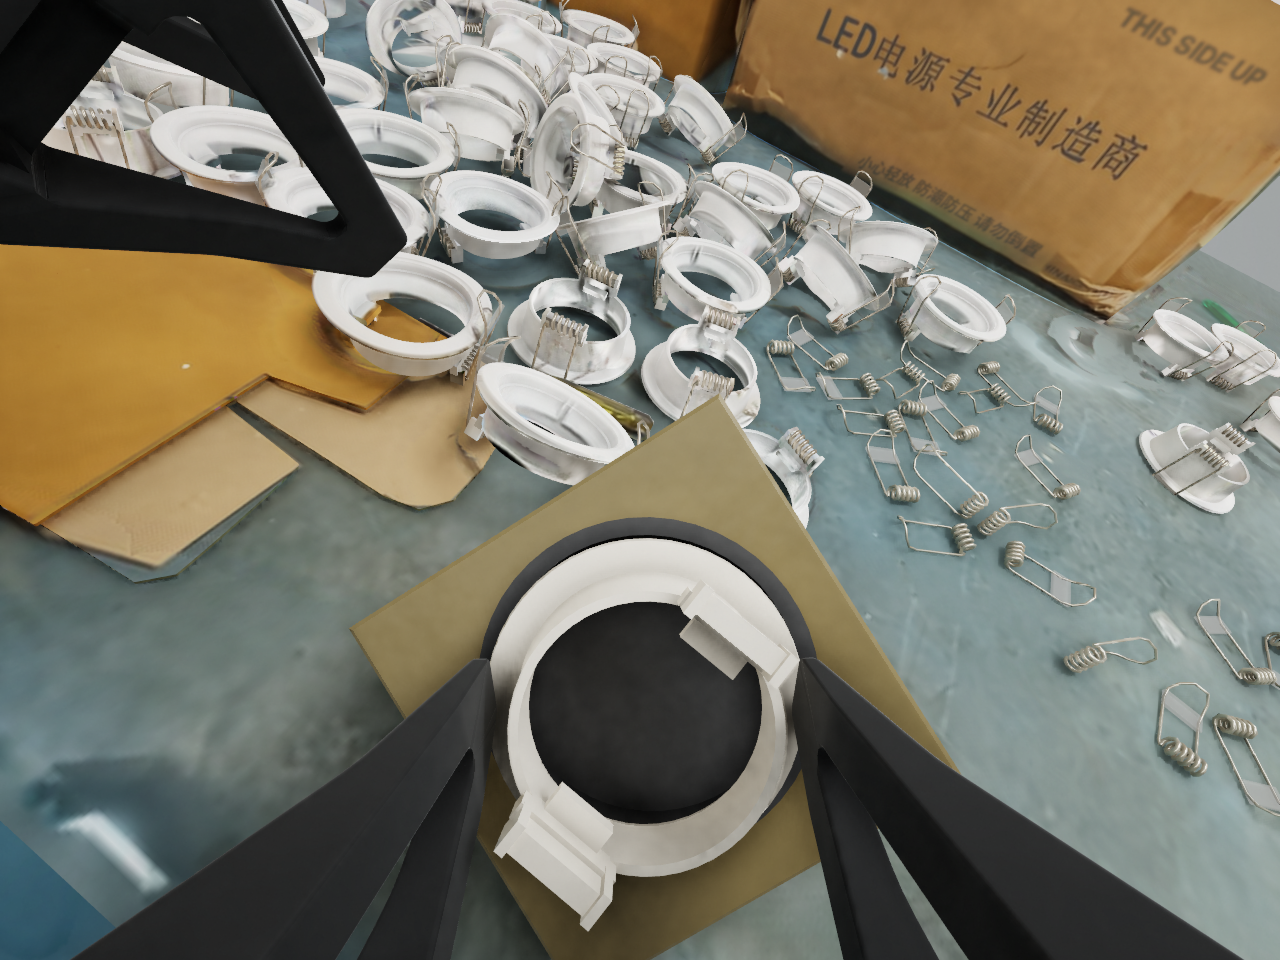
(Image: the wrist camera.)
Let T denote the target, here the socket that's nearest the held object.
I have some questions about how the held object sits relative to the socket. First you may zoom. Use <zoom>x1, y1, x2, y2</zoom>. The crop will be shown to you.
<zoom>380, 470, 870, 960</zoom>
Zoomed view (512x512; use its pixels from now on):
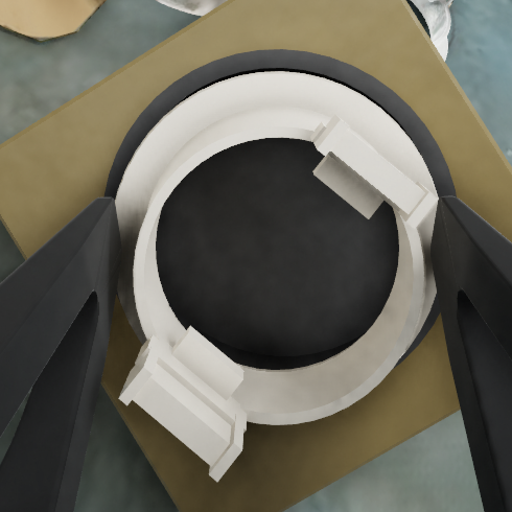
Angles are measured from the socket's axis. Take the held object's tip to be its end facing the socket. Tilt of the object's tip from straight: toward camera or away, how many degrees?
Away, 5°
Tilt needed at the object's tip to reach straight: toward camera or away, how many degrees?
Toward, 5°
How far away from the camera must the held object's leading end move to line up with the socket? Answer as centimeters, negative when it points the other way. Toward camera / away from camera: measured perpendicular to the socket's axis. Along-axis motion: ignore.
+0.01
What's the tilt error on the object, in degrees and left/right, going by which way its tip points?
3° left
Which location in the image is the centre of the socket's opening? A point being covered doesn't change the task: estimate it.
(277, 228)
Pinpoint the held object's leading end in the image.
(277, 237)
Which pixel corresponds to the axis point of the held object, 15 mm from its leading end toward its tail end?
(278, 266)
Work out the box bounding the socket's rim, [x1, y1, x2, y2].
[120, 68, 440, 387]
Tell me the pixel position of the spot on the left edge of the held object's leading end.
(112, 216)
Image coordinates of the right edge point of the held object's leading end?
(441, 258)
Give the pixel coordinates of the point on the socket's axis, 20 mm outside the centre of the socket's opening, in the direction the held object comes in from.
(272, 274)
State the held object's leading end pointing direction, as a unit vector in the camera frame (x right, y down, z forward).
[-0.01, 0.06, 1.00]
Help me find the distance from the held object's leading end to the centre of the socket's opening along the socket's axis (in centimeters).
0.48
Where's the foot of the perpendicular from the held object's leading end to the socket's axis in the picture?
(276, 237)
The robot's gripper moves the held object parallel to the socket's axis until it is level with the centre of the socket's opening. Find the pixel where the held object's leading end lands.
(278, 227)
